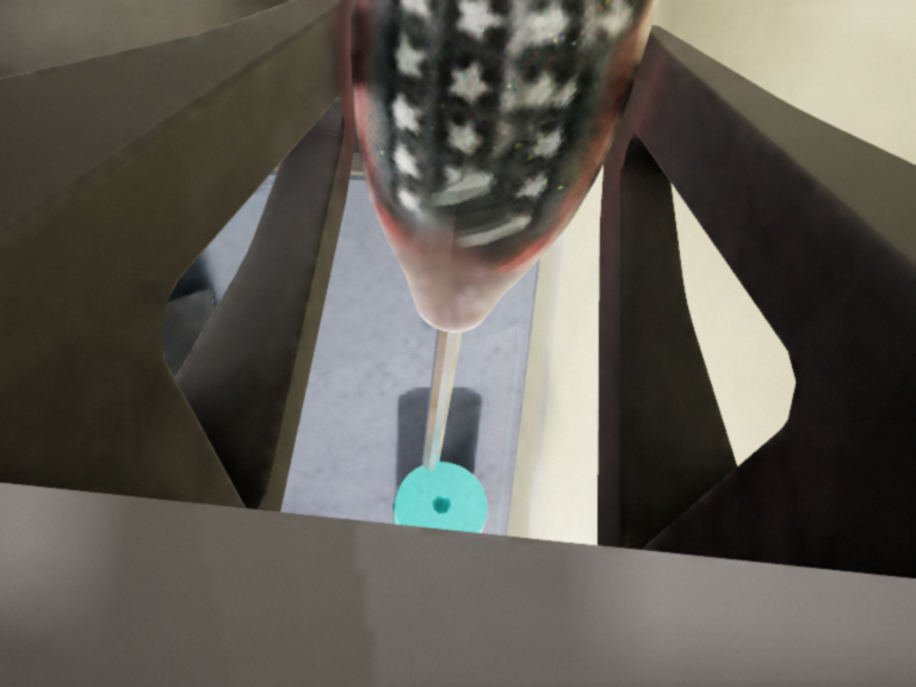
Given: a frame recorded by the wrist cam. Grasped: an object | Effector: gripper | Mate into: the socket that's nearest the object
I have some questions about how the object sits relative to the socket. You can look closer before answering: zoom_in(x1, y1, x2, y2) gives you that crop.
zoom_in(390, 410, 510, 530)
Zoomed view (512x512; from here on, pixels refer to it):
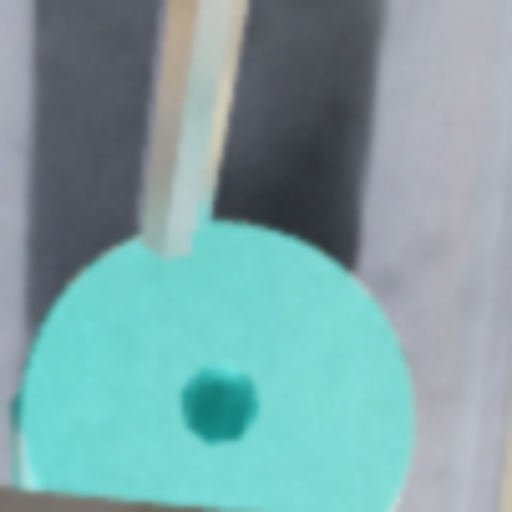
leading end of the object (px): (171, 230)
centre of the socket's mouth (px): (219, 403)
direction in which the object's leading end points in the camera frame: [-0.09, 0.51, 0.85]
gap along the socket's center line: 26.8 mm
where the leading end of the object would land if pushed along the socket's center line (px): (154, 374)

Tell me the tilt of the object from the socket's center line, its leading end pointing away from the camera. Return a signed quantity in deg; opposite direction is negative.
3.8

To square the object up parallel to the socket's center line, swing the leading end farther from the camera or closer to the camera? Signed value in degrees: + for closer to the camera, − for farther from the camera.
3.8

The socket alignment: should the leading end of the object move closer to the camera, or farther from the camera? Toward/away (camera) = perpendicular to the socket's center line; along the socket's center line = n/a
closer

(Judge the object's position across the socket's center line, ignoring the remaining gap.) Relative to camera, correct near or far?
Near
